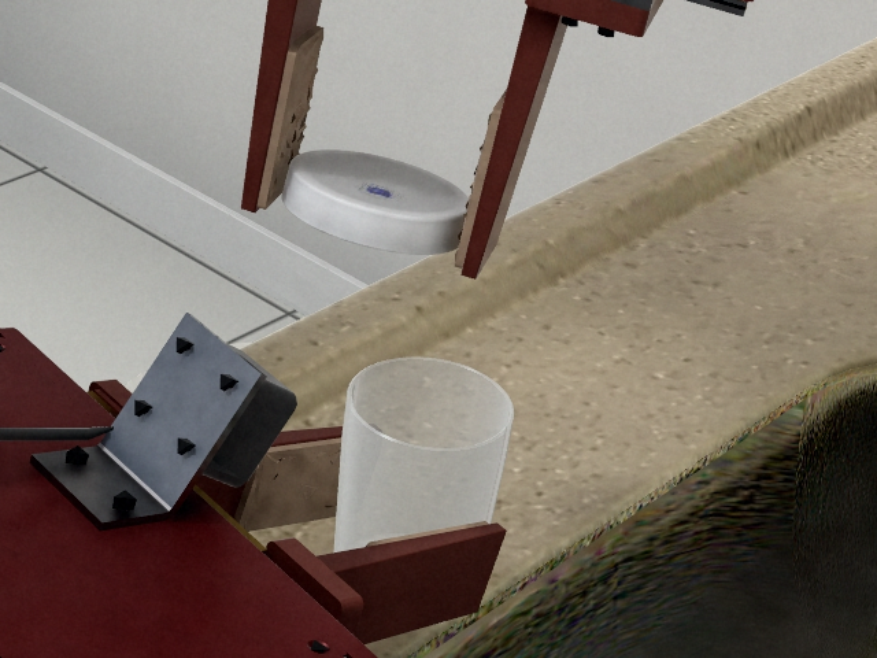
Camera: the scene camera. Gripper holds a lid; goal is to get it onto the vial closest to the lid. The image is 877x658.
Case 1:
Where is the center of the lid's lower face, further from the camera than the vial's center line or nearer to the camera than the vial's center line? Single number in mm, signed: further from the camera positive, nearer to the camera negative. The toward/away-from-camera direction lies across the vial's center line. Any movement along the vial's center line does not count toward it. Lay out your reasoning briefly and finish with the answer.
Leading end at [373, 218], vial at [431, 400]
Gap along the axis ≈ 37.7 mm
Pushed straight on, it lands at [356, 354]
Its miss has a component of 36.5 px further from the camera
Scale that way ≈ 2.3 px/mm
Offset = 36.5 / 2.3 = 15.9 mm
So: 15.9
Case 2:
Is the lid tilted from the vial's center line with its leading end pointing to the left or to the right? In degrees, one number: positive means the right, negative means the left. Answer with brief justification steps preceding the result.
Leading end at [373, 218]
10 mm back along its center line: [383, 178]
If it were straight, that would be at [377, 180]
The difference has a component of 5.0 px to the right
At about 4.36 px/mm, that's 5.0 / 4.36 = 1.1 mm
Its upper end leans asin(1.1 / 10) = 6° that way, so its leading end points to the left
So: -6
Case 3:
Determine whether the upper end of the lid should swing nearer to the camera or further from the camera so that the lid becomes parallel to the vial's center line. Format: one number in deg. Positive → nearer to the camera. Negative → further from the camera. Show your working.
If it were straight, the lid would be seen about 61° from end-on
It's seen about 72° from end-on
Its upper end leans 72 - 61 = 11° further from the camera, so its leading end points nearer to the camera
So: 11
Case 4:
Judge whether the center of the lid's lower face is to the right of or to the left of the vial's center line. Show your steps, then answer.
Leading end at [373, 218], vial at [431, 400]
Gap along the axis ≈ 37.7 mm
Pushed straight on, it lands at [356, 354]
Its miss has a component of 79.4 px to the left
Scale that way ≈ 4.21 px/mm
Offset = 79.4 / 4.21 = 18.9 mm
So: left
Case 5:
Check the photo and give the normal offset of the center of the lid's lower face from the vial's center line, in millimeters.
24.7 mm
